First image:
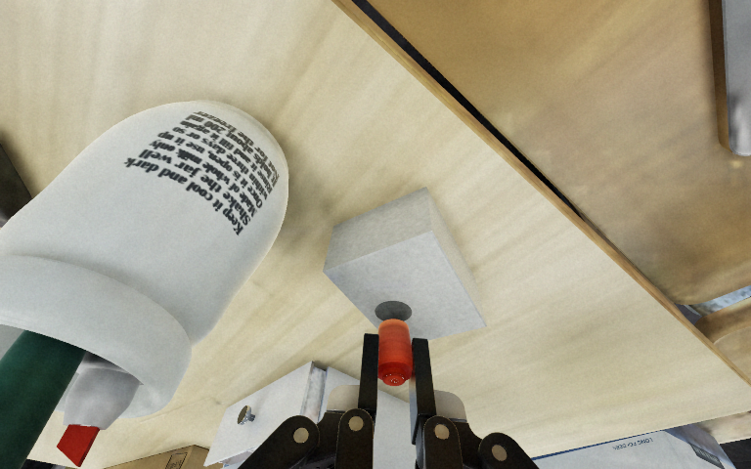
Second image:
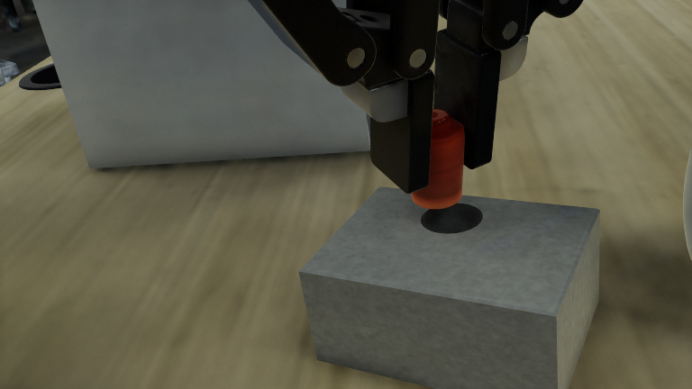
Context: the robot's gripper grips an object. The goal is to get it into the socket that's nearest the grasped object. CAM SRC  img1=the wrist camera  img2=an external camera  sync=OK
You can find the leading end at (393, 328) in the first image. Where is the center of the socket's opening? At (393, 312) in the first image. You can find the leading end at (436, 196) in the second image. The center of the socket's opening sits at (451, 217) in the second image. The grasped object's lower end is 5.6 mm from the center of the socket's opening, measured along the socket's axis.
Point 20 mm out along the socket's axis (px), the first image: (392, 347)
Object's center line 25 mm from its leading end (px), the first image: (393, 374)
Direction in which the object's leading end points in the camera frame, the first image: [0.04, -0.60, 0.80]
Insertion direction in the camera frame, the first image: [0.05, -0.65, 0.76]
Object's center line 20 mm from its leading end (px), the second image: (433, 139)
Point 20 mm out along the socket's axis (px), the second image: (446, 159)
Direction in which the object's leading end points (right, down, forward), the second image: [0.12, 0.85, 0.50]
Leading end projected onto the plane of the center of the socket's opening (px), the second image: (438, 212)
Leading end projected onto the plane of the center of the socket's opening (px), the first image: (393, 318)
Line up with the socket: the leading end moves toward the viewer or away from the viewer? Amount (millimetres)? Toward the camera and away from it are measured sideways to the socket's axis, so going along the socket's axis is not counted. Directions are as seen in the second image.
Toward, 4.5 mm
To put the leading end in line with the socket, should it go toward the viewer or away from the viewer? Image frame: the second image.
Toward
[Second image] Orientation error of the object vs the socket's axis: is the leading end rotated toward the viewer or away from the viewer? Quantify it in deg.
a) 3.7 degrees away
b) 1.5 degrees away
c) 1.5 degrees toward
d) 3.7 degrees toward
a
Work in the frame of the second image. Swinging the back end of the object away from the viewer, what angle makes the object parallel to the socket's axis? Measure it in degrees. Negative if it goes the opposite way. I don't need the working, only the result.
3.7
